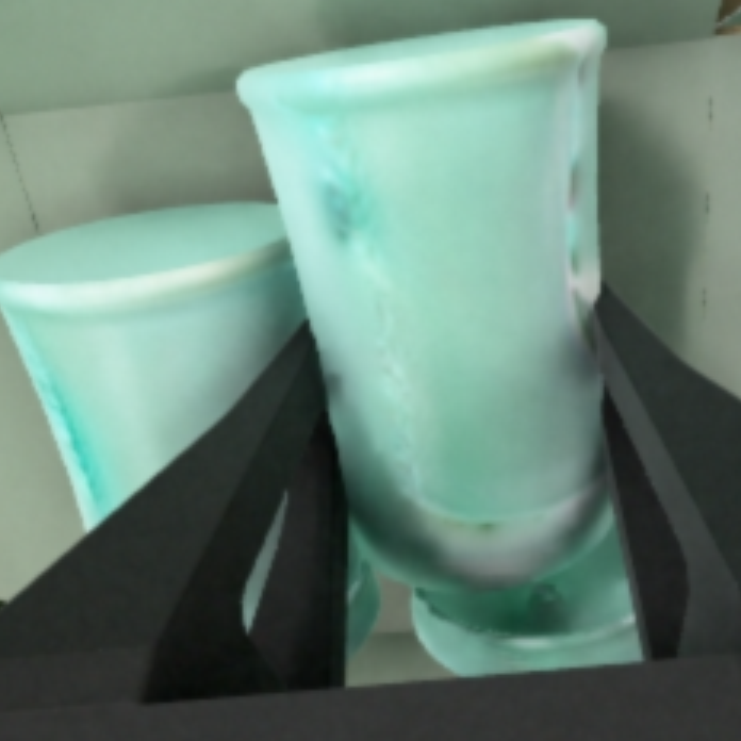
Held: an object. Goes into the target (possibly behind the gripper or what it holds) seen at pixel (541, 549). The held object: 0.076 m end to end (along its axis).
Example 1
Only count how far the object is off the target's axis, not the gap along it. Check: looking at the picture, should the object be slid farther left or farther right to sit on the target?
Farther right
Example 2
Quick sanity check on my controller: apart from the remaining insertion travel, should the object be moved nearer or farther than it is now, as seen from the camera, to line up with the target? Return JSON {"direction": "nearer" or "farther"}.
{"direction": "farther"}
